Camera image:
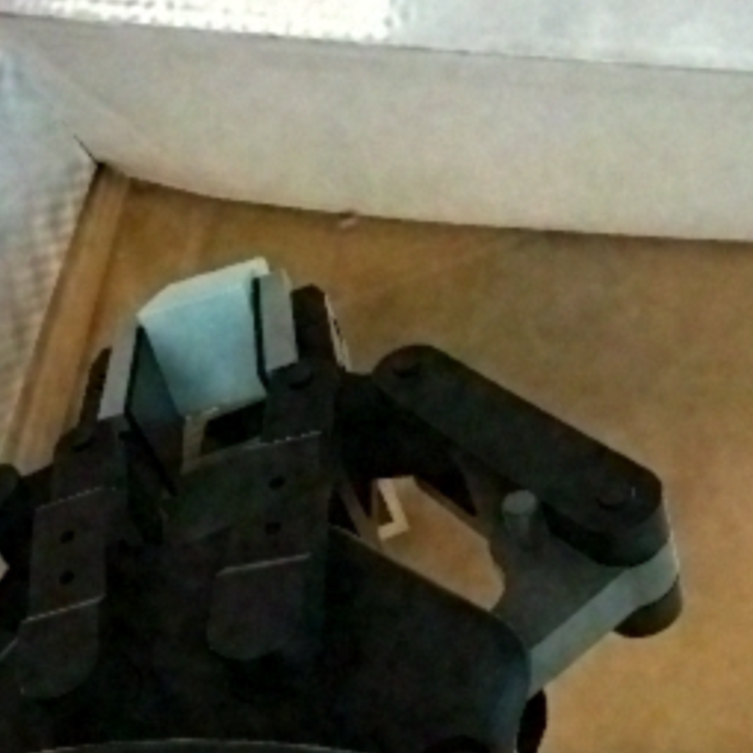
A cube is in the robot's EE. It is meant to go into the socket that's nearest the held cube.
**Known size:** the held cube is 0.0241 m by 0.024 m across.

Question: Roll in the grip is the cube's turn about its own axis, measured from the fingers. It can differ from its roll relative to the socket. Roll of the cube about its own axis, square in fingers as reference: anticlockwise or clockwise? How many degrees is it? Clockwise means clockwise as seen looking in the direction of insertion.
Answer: Clockwise, 6.0 degrees
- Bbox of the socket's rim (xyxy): [197, 380, 316, 458]
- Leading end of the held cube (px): [240, 386]
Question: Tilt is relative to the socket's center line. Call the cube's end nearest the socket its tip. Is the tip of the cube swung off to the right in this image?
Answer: No.
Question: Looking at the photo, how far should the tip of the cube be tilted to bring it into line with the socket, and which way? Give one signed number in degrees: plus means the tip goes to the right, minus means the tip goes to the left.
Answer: 2.4°
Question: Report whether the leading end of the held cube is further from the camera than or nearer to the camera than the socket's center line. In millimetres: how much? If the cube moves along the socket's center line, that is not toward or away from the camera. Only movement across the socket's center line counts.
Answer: Hard to tell from this view: probably between 4.0 mm nearer and 6.0 mm further. I'd look again from closer, or from another side.
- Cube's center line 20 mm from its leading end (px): [208, 301]
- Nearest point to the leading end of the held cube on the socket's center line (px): [243, 385]
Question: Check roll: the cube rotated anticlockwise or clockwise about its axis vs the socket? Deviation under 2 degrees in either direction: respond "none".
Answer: Clockwise
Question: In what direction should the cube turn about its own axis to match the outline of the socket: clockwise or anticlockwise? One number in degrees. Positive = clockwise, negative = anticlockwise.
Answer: -11.0
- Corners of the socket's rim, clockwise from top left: [206, 420], [312, 380], [316, 414], [197, 458]
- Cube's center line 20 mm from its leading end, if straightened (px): [204, 302]
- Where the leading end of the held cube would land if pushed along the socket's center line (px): [255, 419]
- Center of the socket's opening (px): [258, 418]
